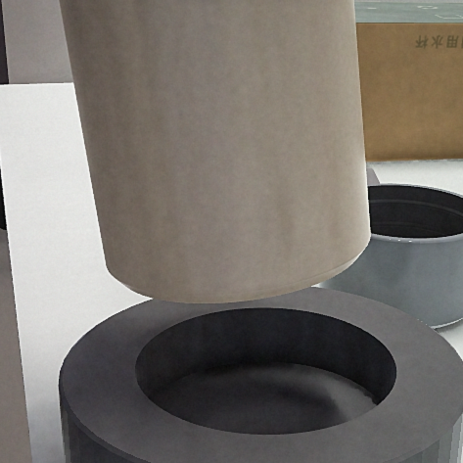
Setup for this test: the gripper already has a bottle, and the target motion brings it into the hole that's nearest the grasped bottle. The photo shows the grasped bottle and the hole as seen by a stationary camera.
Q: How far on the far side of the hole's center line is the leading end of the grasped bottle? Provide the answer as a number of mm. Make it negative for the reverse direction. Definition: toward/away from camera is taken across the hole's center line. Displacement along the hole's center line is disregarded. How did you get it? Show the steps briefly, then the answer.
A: Bottom at (240, 257), hole at (267, 363)
Gap along the axis ≈ 23.5 mm
Pushed straight in, it lands at (240, 352)
Its miss has a component of 10.4 px farther from the camera
Scale that way ≈ 2.12 px/mm
Offset = 10.4 / 2.12 = 4.9 mm
=> 4.9

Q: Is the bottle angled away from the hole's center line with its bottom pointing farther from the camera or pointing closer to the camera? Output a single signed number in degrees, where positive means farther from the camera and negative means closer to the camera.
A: -3

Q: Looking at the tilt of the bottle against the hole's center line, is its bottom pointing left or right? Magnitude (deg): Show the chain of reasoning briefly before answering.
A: Bottom at (240, 257)
50 mm back along its center line: (211, 21)
If it were straight, that would be at (242, 22)
The difference has a component of 31.1 px left
At about 5.09 px/mm, that's 31.1 / 5.09 = 6.1 mm
Its top leans asin(6.1 / 50) = 7° that way, so its bottom points right
=> 7 deg right
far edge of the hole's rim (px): (266, 307)
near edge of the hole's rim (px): (268, 434)
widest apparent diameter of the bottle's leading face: 253 px
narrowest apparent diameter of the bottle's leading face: 83 px
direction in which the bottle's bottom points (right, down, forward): [0.08, 0.93, 0.36]
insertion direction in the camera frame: [-0.04, 0.91, 0.40]
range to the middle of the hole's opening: 21.7 cm
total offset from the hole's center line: 7.8 mm
